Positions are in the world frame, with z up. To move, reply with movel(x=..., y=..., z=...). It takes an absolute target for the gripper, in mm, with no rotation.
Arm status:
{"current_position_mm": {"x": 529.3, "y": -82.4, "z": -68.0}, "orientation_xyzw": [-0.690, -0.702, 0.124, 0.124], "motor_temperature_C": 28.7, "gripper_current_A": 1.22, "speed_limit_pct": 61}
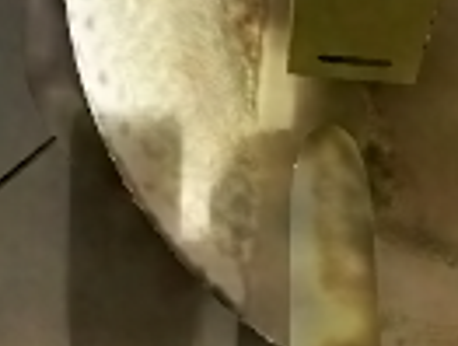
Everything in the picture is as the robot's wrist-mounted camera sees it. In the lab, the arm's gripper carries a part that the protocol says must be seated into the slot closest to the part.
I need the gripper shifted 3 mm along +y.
movel(x=529.3, y=-79.4, z=-68.0)
